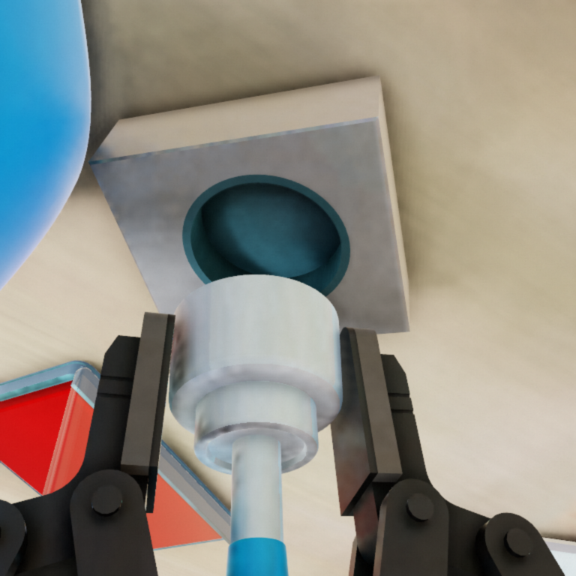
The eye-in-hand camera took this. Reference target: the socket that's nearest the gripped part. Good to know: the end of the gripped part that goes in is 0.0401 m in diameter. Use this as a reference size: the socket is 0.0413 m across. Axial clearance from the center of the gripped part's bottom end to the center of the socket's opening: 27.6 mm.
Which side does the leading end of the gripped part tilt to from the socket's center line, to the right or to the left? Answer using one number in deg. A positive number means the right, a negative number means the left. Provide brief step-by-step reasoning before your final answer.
Leading end at (255, 327)
50 mm back along its center line: (258, 537)
If it were straight, that would be at (211, 515)
The difference has a component of 52.2 px to the right
At about 5.32 px/mm, that's 52.2 / 5.32 = 9.8 mm
Its rear end leans asin(9.8 / 50) = 11° that way, so its leading end points to the left
Final answer: -11
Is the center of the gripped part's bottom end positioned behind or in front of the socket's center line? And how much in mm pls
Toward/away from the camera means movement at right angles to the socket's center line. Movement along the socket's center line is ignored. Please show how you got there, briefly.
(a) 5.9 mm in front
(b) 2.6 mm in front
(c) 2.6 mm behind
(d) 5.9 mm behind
Leading end at (255, 327), socket at (265, 248)
Gap along the axis ≈ 27.6 mm
Pushed straight in, it lands at (272, 258)
Its miss has a component of 7.6 px away from the viewer
Scale that way ≈ 2.88 px/mm
Offset = 7.6 / 2.88 = 2.6 mm
Final answer: c
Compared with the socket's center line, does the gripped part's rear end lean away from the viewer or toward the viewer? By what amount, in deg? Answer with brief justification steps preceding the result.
If it were straight, the gripped part would be seen about 45° from end-on
It's seen about 54° from end-on
Its rear end leans 54 - 45 = 9° away from the viewer, so its leading end points toward the viewer
Final answer: 9° away
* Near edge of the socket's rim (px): (280, 185)
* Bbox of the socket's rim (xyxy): [191, 182, 341, 305]
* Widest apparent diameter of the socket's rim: 152 px
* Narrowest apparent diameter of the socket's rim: 120 px
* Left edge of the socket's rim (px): (191, 230)
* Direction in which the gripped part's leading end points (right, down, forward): [-0.04, -0.77, 0.64]
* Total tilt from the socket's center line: 14°
